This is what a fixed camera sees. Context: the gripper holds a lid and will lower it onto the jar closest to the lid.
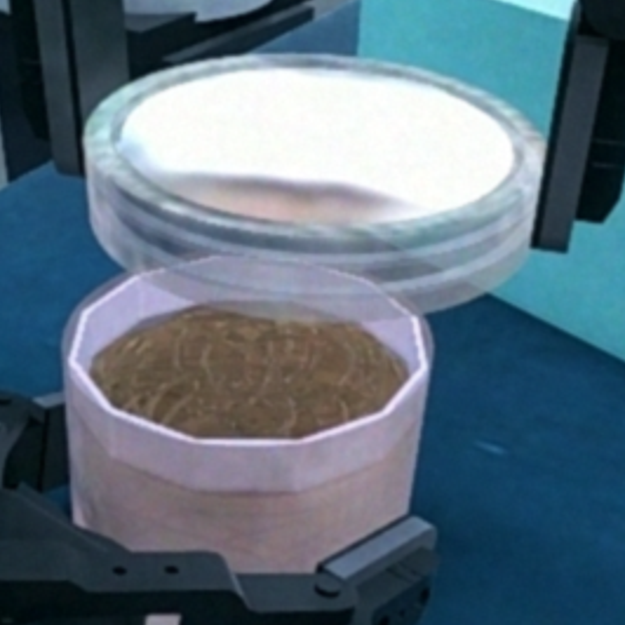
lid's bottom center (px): (315, 205)
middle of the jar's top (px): (255, 339)
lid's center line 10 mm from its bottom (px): (317, 155)
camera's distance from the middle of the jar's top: 23.0 cm
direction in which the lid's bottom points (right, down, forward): [-0.05, 0.79, 0.61]
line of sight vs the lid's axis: 64°
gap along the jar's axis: 34.2 mm
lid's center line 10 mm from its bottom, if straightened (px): (317, 155)
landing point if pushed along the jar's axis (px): (309, 358)
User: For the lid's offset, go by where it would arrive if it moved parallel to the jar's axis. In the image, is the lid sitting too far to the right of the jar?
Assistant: Yes
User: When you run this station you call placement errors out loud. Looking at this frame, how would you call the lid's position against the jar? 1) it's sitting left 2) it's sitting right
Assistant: 2
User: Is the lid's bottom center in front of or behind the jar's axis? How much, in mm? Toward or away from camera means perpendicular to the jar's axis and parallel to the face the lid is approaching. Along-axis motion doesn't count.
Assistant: 7.0 mm in front
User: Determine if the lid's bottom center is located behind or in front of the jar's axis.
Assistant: in front
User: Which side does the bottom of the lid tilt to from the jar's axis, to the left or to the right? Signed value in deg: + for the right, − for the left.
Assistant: 0
